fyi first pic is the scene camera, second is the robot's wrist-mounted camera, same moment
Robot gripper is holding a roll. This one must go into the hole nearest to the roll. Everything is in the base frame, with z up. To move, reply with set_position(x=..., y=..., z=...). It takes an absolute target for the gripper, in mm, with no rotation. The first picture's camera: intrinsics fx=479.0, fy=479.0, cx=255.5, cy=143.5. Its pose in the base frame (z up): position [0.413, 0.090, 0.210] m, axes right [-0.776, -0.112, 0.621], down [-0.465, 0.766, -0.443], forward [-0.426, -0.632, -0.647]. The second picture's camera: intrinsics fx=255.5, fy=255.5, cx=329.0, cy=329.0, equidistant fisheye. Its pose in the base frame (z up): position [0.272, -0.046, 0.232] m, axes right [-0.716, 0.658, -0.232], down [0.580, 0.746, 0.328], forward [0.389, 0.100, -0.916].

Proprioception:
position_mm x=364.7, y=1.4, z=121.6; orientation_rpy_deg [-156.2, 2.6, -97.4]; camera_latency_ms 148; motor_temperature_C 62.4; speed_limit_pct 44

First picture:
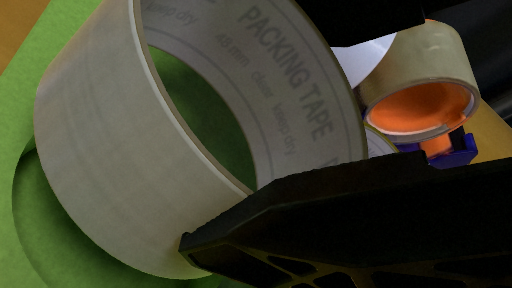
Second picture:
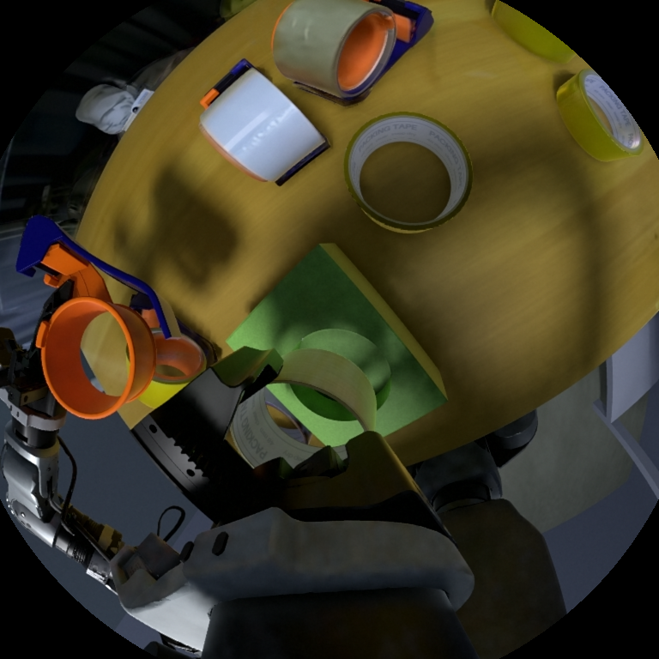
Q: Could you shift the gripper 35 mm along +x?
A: set_position(x=399.7, y=1.4, z=121.6)

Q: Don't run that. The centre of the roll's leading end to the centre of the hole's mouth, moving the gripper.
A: set_position(x=357.1, y=4.8, z=90.9)
